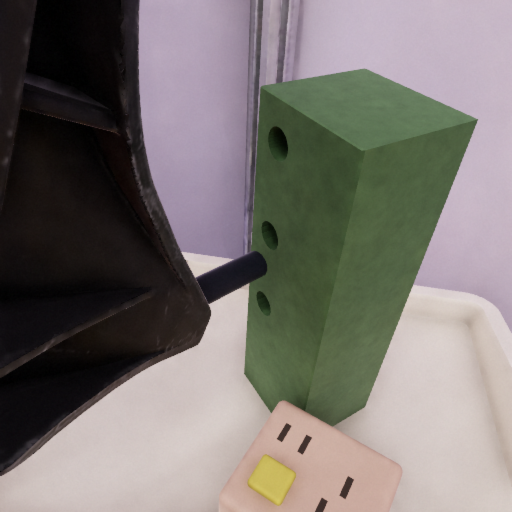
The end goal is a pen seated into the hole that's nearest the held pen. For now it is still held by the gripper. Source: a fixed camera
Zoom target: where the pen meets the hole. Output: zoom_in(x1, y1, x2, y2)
zoom_in(130, 210, 310, 390)
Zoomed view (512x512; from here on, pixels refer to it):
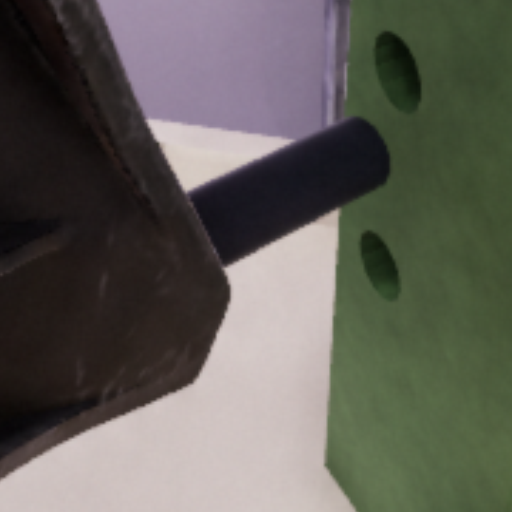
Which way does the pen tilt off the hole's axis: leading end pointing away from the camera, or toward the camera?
Away
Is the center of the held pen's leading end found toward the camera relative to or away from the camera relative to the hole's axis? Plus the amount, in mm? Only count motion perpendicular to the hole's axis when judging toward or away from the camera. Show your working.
Leading end at [362, 152], hole at [397, 72]
Gap along the axis ≈ 10.5 mm
Pushed straight in, it lands at [431, 127]
Its miss has a component of 14.0 px toward the camera
Scale that way ≈ 3.58 px/mm
Offset = 14.0 / 3.58 = 3.9 mm
Answer: 3.9 mm toward
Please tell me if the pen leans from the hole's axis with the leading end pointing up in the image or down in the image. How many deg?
4° up
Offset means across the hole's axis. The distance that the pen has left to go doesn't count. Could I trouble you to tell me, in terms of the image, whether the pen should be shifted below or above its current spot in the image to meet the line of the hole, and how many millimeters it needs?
Above, 8.3 mm
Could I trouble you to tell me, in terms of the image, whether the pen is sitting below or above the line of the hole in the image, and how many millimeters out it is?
Below, 8.3 mm
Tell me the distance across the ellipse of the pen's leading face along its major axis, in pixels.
77
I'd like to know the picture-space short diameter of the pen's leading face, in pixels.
47
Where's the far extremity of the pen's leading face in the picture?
[340, 160]
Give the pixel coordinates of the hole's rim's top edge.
[382, 31]
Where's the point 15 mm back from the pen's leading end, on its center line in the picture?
[273, 196]
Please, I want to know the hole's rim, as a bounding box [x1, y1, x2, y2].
[373, 31, 421, 113]
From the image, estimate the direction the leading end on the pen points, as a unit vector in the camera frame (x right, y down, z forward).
[0.71, -0.34, 0.62]
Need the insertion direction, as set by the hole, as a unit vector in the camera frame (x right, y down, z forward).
[0.85, -0.31, 0.43]
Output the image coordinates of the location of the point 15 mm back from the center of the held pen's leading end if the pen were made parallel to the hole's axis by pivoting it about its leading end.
[257, 191]
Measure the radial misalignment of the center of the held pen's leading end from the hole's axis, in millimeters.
9.2
